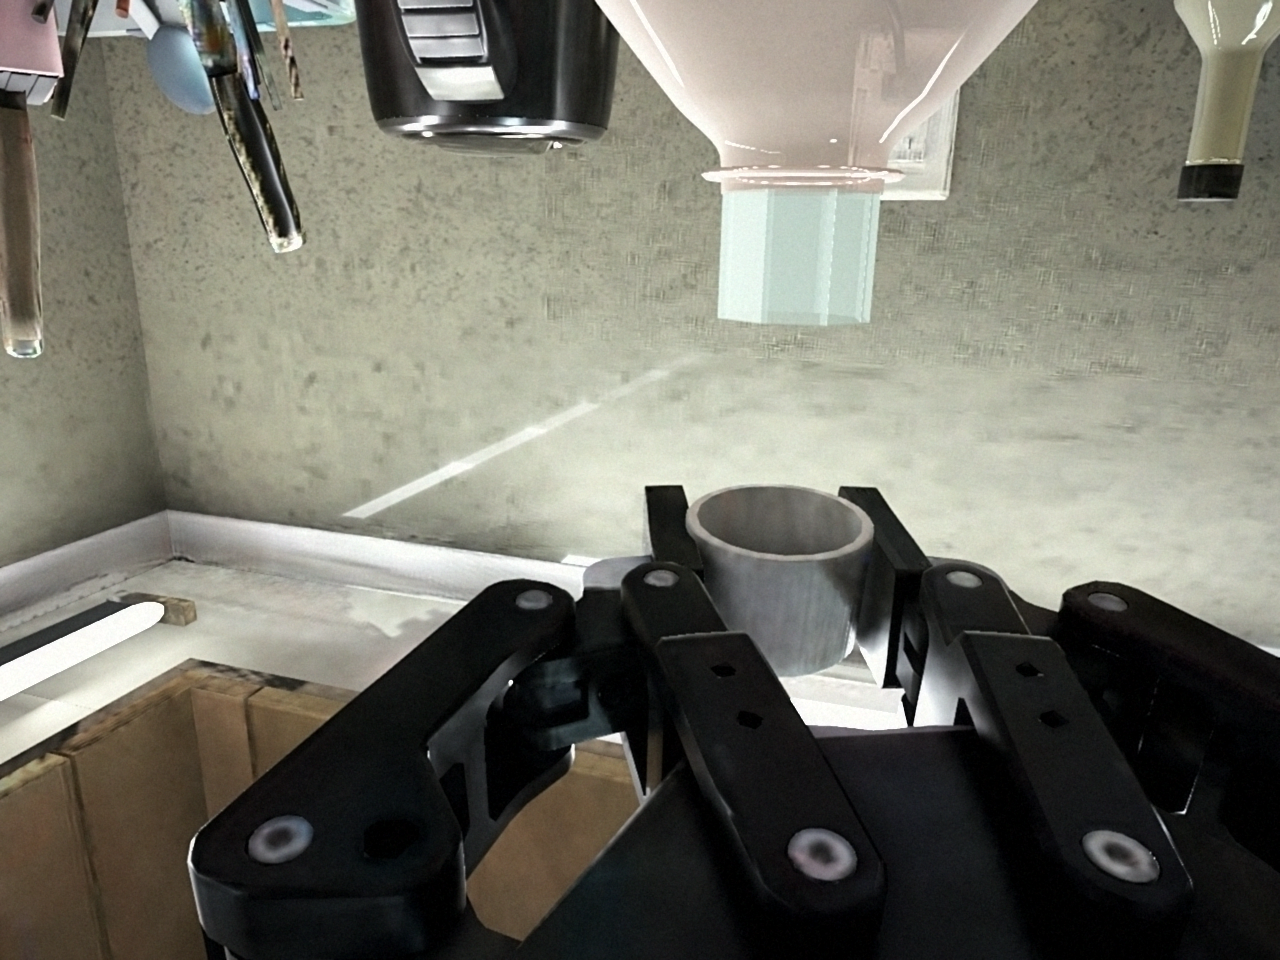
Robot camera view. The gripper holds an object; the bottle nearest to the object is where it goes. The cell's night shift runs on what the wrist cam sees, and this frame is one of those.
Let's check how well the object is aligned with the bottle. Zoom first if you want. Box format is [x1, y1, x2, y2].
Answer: [390, 180, 960, 750]
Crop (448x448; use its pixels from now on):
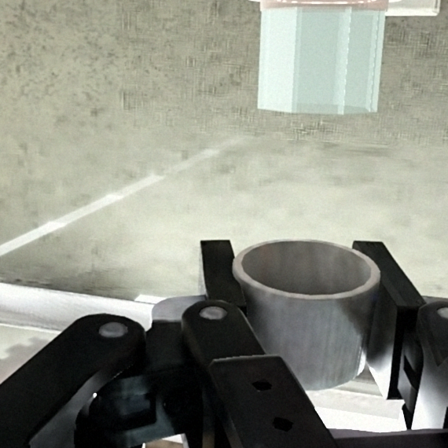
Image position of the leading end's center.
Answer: [305, 264]
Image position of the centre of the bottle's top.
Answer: [315, 108]
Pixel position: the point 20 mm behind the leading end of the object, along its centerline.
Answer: [298, 343]
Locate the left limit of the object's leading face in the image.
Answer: [233, 257]
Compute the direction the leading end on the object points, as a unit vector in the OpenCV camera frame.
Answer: [0.02, -0.92, -0.39]
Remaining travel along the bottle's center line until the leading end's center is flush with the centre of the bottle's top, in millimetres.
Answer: 33.1 mm
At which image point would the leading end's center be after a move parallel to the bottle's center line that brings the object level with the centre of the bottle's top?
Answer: [315, 112]
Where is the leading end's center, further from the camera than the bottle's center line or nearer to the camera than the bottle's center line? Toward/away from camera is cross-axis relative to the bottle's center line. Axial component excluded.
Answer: Nearer
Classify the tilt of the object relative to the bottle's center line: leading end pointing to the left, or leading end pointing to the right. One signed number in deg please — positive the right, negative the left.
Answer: 2
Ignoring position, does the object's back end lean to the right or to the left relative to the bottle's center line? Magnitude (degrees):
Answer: Left, 2°
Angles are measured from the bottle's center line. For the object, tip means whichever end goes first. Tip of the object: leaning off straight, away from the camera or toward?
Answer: Toward
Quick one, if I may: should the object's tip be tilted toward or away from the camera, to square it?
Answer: Away
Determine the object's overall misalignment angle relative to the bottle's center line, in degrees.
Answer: 7°
